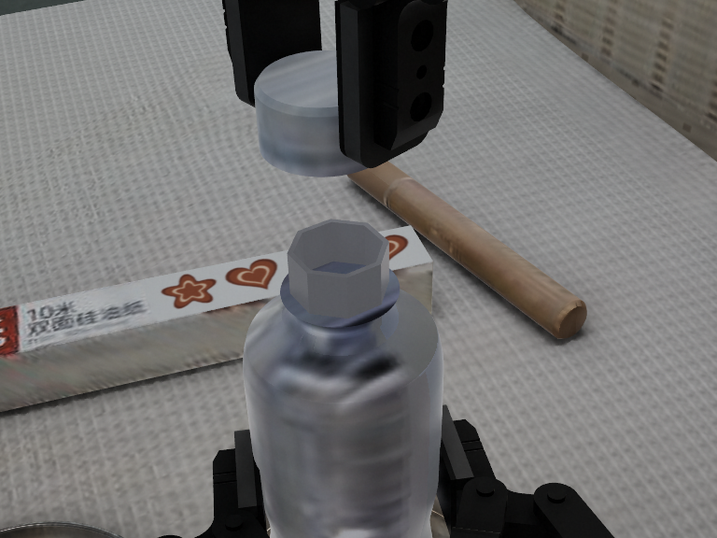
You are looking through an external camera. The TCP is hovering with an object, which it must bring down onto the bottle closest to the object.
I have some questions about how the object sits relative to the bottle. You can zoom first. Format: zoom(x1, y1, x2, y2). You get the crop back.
zoom(150, 80, 430, 360)
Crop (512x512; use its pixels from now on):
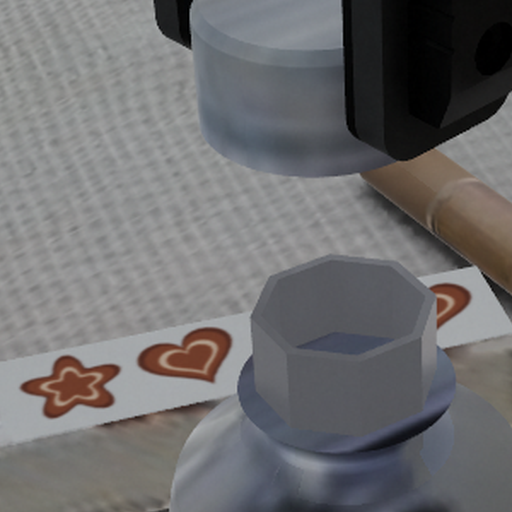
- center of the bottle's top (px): (343, 305)
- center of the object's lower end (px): (320, 113)
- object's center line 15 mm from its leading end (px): (316, 7)
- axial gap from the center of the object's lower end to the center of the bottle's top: 3.13 cm
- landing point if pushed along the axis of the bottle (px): (329, 311)
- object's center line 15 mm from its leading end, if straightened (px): (316, 8)

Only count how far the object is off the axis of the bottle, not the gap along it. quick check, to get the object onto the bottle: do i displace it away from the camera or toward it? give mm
away from the camera, 1.2 mm

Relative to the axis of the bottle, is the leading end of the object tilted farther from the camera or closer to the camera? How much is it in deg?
closer, 1°

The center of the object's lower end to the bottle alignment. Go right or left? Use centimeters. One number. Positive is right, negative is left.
0.20
